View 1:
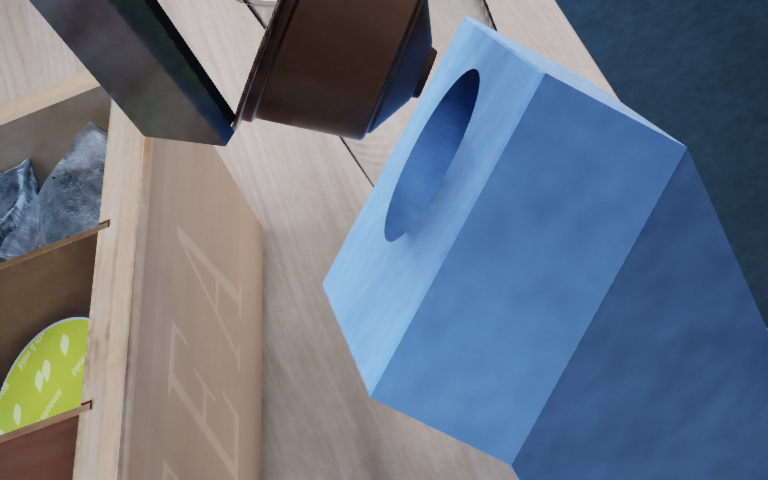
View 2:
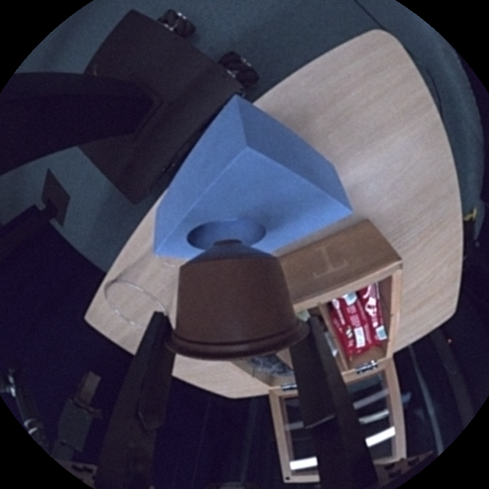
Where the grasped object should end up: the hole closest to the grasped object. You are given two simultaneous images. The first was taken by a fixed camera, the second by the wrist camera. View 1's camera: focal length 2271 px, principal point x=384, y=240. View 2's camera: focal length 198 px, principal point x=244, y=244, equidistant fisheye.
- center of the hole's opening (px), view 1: x=431, y=155
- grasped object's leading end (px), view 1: x=428, y=74
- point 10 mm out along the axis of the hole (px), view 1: x=393, y=135
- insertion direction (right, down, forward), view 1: [0.87, 0.44, 0.21]
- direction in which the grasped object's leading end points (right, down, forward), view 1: [0.93, 0.37, 0.04]
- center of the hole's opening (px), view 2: x=226, y=238
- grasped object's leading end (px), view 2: x=227, y=242
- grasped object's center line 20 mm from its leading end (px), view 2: x=232, y=294
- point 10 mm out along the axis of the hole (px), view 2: x=228, y=255
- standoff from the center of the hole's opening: 15 mm
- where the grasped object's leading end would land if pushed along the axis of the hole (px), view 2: x=224, y=209
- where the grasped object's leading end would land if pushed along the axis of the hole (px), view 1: x=485, y=104
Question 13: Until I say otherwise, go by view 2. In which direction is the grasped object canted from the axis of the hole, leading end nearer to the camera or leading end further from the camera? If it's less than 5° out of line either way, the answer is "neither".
nearer
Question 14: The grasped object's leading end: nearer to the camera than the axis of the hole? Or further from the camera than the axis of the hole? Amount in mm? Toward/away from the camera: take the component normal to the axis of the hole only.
31 mm nearer
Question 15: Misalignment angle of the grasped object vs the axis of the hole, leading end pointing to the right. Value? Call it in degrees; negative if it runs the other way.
0
